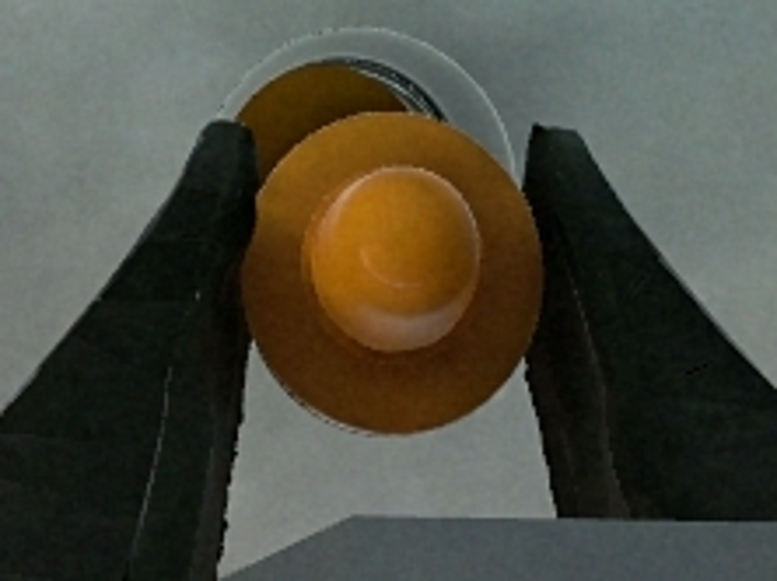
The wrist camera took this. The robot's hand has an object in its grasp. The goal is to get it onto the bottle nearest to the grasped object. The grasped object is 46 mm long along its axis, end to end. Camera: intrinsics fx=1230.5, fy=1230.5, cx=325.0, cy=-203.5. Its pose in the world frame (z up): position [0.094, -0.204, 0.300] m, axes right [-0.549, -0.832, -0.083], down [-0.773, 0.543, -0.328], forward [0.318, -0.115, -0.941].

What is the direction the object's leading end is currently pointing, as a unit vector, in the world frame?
[-0.03, 0.13, -0.99]
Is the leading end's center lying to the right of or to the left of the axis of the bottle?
Right
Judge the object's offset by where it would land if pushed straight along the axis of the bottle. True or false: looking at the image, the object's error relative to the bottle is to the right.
True
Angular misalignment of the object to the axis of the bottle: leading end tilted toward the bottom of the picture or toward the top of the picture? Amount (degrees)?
Down, 6 degrees
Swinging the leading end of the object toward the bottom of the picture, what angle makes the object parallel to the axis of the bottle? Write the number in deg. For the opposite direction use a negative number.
-6
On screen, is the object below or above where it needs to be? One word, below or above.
below
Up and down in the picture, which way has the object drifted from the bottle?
Down
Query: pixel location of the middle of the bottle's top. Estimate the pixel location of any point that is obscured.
(322, 170)
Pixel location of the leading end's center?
(384, 278)
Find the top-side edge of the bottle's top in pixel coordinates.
(323, 63)
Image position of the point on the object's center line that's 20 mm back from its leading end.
(394, 265)
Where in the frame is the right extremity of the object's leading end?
(526, 279)
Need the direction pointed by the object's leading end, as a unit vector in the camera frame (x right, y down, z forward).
[0.00, 0.42, 0.91]
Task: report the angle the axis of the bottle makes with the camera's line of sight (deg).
5 degrees
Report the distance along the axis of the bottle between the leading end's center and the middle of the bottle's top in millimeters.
Unclear when looking along the axis: roughly 0 to 14 mm. A look from the side would settle it.
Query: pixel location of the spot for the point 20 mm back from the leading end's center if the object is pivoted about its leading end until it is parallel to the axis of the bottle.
(376, 286)
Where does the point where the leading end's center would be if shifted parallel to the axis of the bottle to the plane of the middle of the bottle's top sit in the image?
(387, 275)
